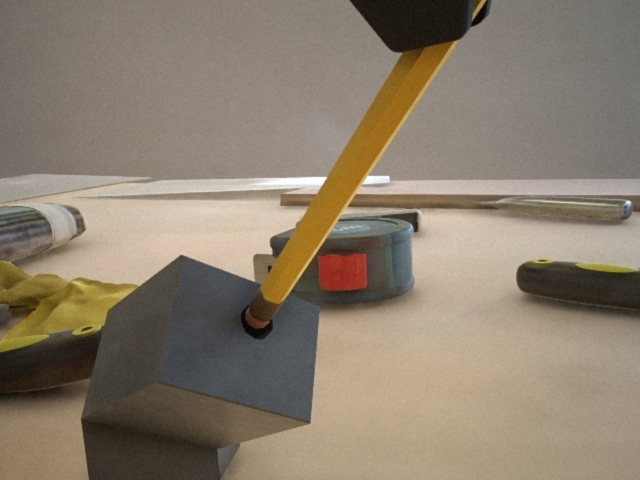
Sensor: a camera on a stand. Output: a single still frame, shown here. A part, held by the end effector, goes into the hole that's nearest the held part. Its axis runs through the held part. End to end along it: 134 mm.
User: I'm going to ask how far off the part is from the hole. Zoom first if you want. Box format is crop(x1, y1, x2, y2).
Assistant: crop(230, 270, 350, 390)
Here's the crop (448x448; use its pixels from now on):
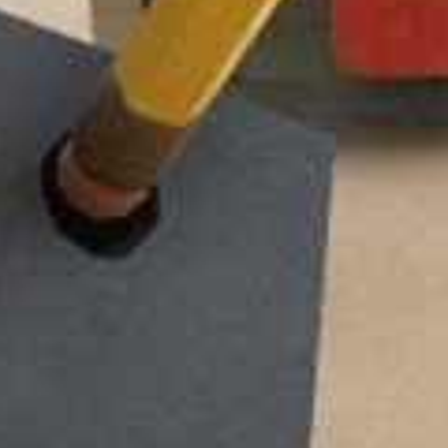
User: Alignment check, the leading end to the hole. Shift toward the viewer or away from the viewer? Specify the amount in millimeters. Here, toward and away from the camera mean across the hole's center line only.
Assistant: 0.6 mm away
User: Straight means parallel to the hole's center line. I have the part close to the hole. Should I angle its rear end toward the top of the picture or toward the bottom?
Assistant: Bottom
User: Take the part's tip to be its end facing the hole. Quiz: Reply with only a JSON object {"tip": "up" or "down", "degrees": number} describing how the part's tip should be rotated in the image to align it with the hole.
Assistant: {"tip": "up", "degrees": 17.4}
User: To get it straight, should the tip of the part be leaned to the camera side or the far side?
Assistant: Lean it 3.7° to the camera side.
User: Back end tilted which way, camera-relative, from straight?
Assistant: Toward the camera.
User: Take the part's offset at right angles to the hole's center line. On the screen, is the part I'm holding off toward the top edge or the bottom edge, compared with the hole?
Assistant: top
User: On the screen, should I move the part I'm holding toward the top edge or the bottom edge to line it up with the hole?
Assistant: bottom
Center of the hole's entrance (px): (101, 190)
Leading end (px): (99, 180)
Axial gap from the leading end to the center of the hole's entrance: 1.1 mm
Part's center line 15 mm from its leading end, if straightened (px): (210, 123)
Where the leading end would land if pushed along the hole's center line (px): (91, 184)
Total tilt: 17.8°
